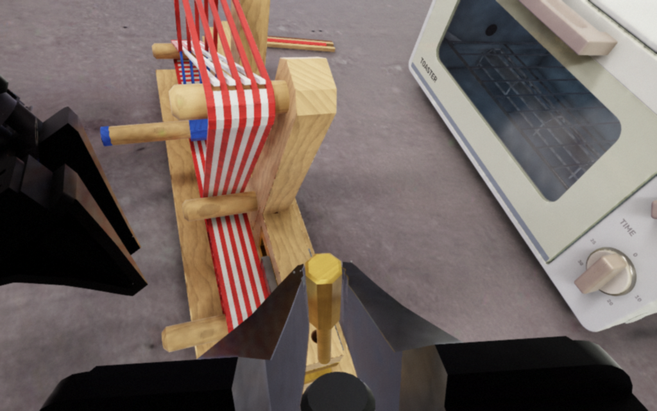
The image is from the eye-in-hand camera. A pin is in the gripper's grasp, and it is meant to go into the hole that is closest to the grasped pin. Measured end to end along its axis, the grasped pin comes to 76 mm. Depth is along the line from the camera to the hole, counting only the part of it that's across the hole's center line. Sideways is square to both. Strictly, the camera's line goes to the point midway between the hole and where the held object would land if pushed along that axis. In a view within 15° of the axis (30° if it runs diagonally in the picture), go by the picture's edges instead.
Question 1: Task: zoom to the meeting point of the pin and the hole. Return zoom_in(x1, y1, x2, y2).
zoom_in(250, 271, 390, 411)
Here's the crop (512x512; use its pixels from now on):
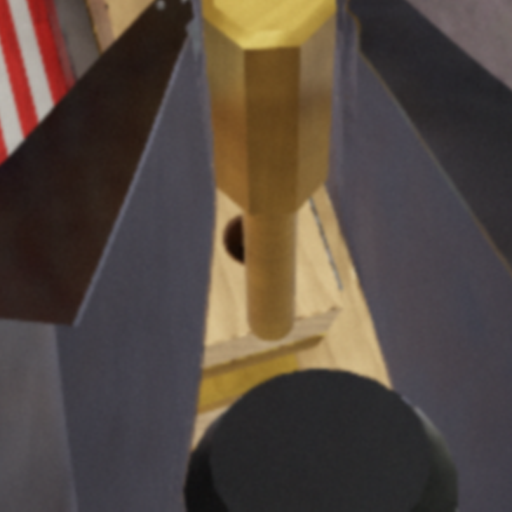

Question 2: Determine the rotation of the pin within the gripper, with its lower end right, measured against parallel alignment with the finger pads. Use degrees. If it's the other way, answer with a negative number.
0

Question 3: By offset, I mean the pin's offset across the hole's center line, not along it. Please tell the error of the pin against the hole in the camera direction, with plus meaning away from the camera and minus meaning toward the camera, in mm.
-19 mm

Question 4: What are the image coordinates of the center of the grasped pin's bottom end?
(270, 321)

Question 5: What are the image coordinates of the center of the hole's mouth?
(249, 239)

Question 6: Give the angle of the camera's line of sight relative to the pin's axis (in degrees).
21°

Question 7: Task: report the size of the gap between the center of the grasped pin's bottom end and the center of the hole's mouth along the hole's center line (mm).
28 mm

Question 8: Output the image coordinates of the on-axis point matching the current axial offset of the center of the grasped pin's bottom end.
(285, 163)

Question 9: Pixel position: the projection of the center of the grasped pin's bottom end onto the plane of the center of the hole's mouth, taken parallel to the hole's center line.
(233, 385)

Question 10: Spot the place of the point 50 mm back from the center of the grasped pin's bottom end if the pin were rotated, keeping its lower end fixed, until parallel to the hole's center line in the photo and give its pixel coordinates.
(366, 157)
